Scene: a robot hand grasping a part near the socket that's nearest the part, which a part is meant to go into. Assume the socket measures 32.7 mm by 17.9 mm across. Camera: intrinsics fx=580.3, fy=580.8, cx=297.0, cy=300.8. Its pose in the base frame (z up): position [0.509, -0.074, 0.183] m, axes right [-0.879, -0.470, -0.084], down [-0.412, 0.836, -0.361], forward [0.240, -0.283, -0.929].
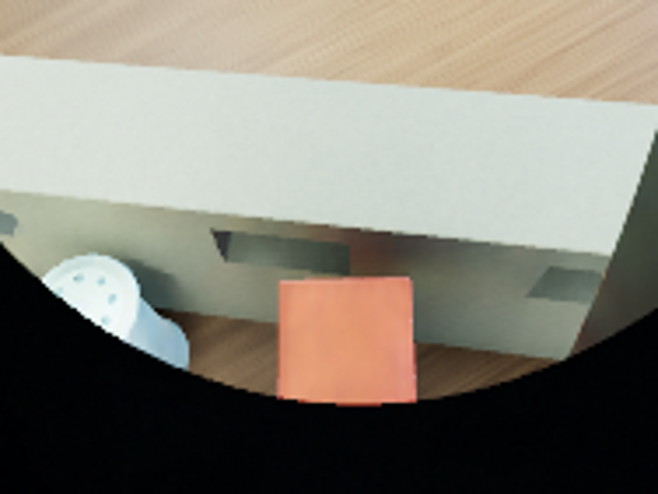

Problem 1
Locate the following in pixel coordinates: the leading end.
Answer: (344, 284)
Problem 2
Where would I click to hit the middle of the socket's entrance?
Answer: (282, 253)
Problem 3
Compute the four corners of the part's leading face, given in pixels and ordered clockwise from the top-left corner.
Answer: (278, 279), (411, 276), (404, 289), (284, 291)
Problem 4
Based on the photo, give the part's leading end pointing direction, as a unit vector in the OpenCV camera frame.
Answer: [-0.01, -0.99, 0.17]
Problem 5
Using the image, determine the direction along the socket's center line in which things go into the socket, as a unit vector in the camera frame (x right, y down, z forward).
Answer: [0.16, -0.93, 0.35]
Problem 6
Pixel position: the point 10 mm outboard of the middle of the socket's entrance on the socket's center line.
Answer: (275, 291)
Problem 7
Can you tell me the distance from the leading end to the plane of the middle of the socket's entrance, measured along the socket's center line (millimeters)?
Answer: 8.7
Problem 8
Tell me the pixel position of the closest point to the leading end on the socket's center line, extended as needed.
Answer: (276, 286)
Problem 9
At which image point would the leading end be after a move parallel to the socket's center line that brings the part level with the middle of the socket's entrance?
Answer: (349, 249)
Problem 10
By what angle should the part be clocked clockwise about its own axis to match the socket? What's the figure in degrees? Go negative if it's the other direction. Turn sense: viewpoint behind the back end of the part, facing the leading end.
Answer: 0
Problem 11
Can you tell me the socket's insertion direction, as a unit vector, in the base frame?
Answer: [0.33, -0.95, 0.00]
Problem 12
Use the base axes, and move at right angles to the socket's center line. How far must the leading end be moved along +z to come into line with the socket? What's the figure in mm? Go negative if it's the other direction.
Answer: -5.9
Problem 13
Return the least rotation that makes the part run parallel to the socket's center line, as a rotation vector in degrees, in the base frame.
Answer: [11, 4, -8]
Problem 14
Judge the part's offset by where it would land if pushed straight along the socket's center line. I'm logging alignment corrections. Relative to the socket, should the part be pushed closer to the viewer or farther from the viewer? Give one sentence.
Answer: It should be pushed farther from the viewer.
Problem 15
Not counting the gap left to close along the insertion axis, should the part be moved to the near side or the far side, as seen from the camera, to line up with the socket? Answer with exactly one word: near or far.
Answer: far
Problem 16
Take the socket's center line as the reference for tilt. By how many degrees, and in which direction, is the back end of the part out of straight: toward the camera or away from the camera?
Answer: 10°, away from the camera
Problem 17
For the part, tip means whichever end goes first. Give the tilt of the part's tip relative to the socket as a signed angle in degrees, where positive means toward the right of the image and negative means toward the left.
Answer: -10°
